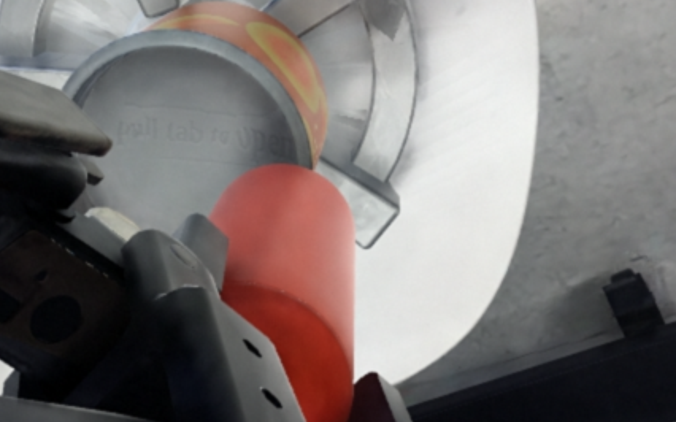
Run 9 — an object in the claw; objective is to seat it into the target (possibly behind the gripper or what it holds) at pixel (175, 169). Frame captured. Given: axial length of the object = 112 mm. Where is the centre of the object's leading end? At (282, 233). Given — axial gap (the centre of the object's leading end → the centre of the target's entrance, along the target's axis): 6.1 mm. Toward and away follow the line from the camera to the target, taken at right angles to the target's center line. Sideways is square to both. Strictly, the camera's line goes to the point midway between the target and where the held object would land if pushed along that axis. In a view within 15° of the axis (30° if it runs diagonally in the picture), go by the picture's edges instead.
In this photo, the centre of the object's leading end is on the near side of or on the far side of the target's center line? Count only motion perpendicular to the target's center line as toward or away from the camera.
Far side
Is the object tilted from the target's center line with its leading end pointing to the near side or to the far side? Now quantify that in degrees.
5 degrees to the far side
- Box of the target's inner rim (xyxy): [58, 46, 296, 280]
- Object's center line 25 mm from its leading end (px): (273, 267)
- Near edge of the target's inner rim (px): (224, 58)
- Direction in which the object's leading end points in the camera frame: [0.14, -0.32, 0.94]
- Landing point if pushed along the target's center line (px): (285, 224)
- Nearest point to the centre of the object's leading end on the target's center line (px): (170, 176)
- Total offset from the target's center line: 2.95 cm
